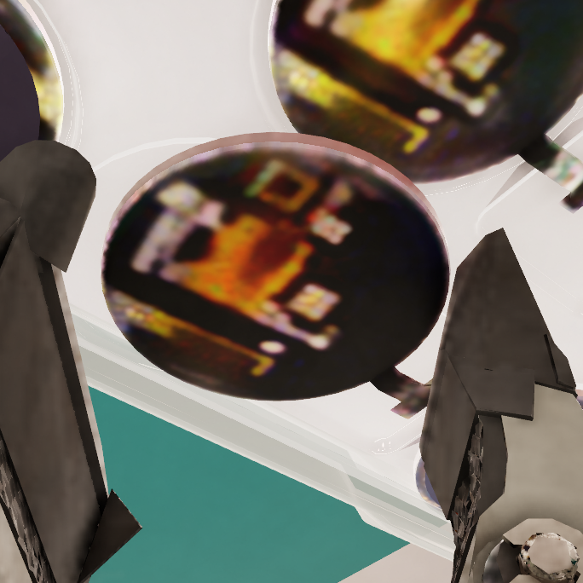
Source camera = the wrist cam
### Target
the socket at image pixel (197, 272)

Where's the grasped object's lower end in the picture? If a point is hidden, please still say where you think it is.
(275, 275)
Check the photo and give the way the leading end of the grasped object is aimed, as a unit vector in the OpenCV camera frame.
[0.01, -0.80, 0.61]
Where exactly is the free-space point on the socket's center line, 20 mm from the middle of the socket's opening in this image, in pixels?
(200, 364)
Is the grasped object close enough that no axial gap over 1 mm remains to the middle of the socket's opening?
no
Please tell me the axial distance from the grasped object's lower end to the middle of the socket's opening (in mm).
22.0
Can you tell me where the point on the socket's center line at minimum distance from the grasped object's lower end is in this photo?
(201, 374)
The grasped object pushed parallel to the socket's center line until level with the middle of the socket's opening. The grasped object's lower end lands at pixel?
(264, 171)
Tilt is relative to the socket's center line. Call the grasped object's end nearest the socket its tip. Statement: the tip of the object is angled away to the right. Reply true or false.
true
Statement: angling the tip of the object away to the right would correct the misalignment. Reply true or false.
false
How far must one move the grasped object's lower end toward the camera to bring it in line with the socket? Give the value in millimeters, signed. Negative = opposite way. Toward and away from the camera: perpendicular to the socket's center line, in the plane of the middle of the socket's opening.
-19.0
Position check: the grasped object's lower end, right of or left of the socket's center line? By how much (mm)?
11.3 mm right
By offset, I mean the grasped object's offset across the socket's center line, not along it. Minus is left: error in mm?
11.3 mm
